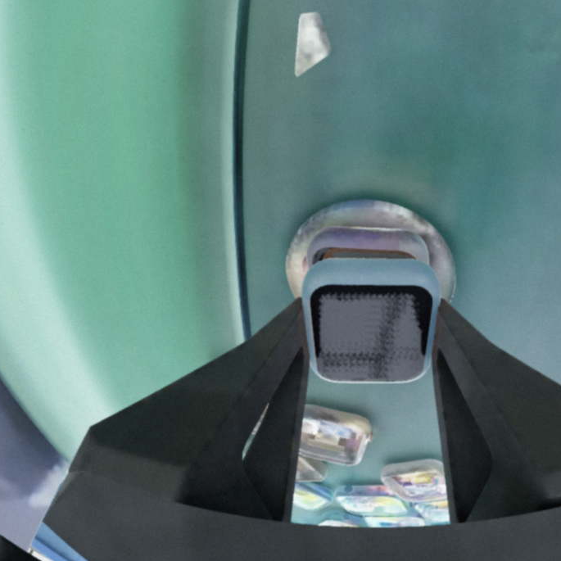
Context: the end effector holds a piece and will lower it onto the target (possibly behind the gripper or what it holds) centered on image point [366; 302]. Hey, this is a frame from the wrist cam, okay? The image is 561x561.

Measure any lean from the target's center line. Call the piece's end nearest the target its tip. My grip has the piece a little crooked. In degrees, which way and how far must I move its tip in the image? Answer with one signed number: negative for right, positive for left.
-7.7°
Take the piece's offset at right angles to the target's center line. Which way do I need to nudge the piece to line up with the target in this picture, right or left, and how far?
Left, 2.2 mm
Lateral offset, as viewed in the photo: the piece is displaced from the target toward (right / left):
Right
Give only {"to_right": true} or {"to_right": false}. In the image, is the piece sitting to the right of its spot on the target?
{"to_right": true}
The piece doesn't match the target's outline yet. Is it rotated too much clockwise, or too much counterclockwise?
It's rotated too much clockwise.
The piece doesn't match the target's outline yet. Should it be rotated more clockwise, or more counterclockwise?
It should be rotated more counterclockwise.
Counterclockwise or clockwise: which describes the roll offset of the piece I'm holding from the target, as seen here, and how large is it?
Clockwise, 2.5°.
